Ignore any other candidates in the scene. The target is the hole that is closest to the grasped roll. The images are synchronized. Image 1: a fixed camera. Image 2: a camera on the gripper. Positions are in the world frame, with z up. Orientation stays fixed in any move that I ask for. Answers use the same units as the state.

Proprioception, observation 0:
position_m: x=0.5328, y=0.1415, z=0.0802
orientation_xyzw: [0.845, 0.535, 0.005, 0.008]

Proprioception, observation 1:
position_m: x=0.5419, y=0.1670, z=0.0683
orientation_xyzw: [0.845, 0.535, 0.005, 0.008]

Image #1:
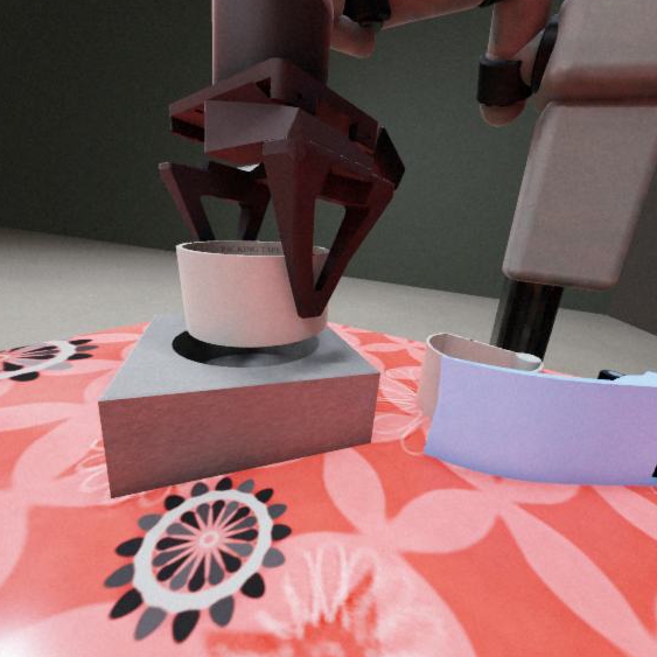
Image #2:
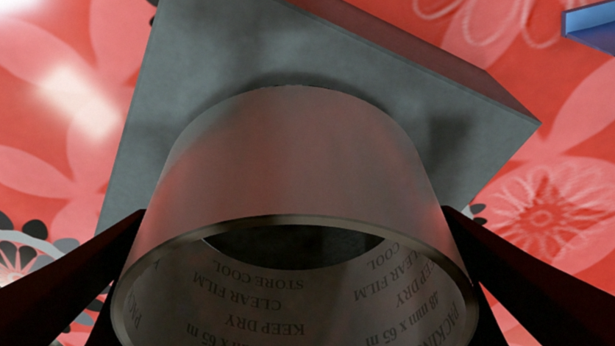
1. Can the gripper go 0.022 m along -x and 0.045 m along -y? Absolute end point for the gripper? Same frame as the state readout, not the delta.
x=0.5199, y=0.1220, z=0.0683
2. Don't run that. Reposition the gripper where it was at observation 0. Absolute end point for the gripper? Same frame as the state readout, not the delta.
x=0.5328, y=0.1415, z=0.0802
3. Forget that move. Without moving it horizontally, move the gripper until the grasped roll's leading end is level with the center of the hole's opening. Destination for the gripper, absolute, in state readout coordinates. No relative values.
x=0.5419, y=0.1670, z=0.0574
